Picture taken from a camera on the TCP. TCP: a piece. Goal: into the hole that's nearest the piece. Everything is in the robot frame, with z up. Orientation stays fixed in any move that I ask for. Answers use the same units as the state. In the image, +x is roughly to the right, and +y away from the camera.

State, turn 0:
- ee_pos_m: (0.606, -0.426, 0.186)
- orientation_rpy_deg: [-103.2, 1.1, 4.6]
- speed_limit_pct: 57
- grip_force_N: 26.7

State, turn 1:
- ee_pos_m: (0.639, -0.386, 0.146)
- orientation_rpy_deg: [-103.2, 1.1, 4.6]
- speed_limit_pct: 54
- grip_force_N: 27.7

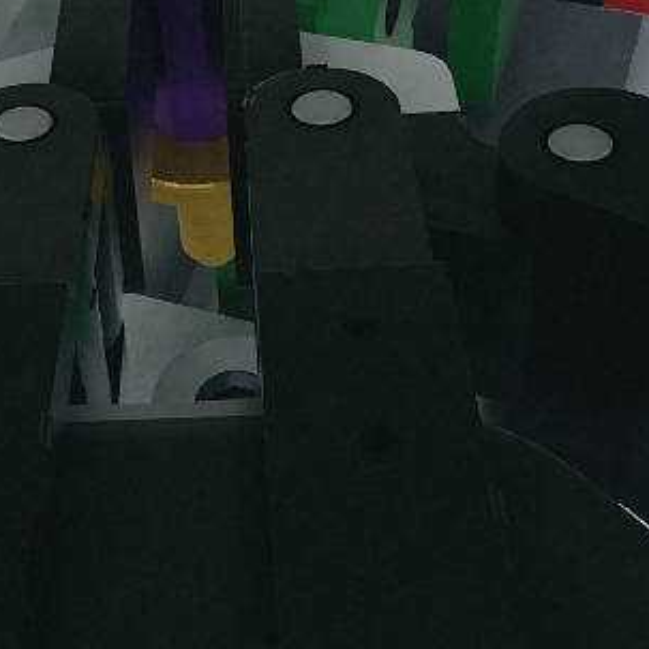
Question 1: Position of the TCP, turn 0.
(0.606, -0.426, 0.186)
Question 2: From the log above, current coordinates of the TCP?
(0.639, -0.386, 0.146)
